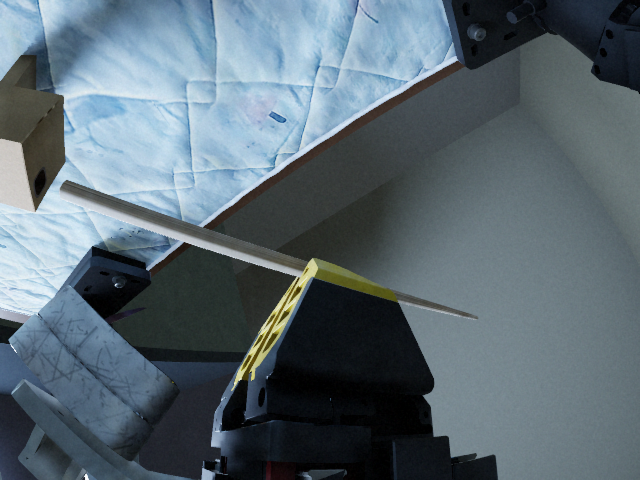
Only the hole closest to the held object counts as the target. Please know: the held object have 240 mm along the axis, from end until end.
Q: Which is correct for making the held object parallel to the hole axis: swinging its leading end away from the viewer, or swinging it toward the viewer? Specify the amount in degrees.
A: toward, 3.4°
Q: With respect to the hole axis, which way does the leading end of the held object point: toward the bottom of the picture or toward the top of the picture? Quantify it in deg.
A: up, 4.9°
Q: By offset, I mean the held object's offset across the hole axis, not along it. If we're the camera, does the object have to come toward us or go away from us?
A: away from us
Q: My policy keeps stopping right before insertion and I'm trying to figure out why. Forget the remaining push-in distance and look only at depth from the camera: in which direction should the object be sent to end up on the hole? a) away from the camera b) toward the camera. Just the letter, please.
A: a
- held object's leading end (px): (62, 188)
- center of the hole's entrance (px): (40, 182)
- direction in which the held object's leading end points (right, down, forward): [-0.88, -0.30, -0.37]
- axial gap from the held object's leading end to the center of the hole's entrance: 14.3 mm
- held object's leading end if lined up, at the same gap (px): (66, 189)
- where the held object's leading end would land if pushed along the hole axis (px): (36, 182)
